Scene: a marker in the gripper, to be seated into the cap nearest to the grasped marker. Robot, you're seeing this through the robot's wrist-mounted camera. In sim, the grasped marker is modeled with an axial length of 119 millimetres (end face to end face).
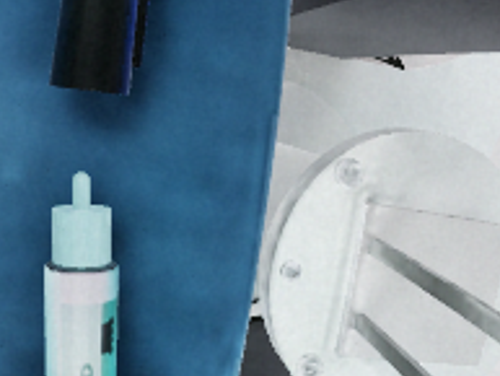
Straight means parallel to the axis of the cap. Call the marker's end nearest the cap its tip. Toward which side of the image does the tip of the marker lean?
Left
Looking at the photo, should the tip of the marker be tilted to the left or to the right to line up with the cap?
To the right.
